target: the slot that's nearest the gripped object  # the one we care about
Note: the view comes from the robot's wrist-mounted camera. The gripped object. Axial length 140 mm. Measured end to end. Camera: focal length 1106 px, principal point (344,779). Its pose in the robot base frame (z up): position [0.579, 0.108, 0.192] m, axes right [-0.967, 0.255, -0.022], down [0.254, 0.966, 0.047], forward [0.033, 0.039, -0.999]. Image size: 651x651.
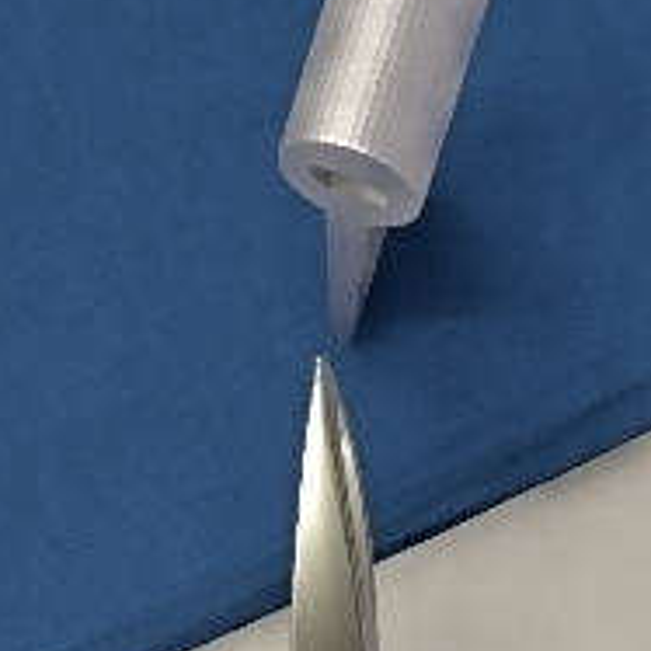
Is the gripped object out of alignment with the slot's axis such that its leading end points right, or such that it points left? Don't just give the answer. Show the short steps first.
Leading end at (322,355)
30 mm back along its center line: (333,610)
If it were straight, that would be at (245,599)
The difference has a component of 89.7 px right
At about 8.2 px/mm, that's 89.7 / 8.2 = 10.9 mm
Its rear end leans asin(10.9 / 30) = 21° that way, so its leading end points left
=> left
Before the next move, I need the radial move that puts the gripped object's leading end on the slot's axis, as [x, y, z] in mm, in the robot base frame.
[2.5, -1.6, 0.3]
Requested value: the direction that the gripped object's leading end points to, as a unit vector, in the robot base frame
[-0.21, -0.95, 0.22]
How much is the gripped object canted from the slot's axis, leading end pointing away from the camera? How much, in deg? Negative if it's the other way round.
-11
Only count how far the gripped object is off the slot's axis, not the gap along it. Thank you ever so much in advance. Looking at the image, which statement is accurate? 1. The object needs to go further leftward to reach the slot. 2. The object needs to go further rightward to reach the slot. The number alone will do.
1
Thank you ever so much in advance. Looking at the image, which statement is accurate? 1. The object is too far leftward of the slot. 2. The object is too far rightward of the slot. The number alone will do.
2
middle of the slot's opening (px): (348,186)
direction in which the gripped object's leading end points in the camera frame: [-0.04, -0.96, -0.27]
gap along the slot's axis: 19.4 mm
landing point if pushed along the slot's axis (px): (373,194)
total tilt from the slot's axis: 24°
